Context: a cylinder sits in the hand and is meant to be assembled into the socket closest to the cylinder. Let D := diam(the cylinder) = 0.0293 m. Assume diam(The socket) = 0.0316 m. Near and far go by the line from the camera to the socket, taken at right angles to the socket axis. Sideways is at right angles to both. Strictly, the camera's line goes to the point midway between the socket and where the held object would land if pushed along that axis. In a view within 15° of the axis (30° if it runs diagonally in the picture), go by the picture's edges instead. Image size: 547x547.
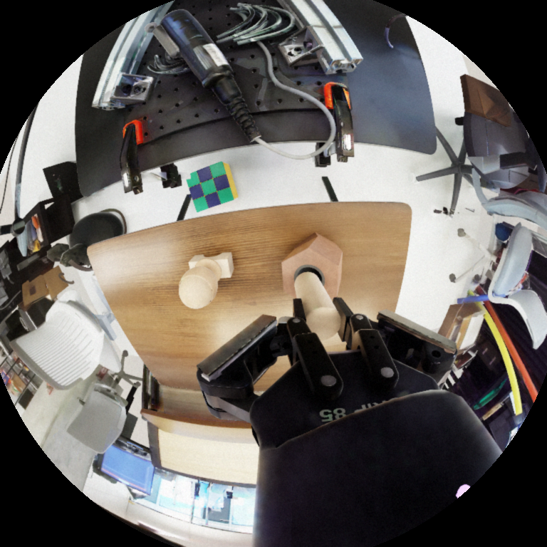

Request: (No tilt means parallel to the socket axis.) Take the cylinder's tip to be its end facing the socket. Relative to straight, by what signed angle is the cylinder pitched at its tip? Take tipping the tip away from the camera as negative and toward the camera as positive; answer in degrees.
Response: -16.3°

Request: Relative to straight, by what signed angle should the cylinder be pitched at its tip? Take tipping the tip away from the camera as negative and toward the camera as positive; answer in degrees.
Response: +16.3°

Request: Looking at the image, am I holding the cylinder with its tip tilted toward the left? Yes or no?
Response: Yes

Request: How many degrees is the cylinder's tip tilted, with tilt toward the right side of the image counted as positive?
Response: -16.0°

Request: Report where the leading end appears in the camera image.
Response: [307, 284]

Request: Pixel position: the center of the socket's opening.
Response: [309, 279]

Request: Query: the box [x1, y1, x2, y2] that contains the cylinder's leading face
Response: [294, 271, 319, 295]

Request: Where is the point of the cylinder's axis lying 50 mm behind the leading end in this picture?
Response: [314, 302]

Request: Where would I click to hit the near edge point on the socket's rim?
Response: [314, 269]

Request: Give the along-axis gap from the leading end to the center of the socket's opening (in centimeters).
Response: 1.06 cm

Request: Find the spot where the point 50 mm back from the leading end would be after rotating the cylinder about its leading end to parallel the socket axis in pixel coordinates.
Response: [293, 307]

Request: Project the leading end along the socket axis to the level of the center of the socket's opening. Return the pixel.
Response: [309, 280]
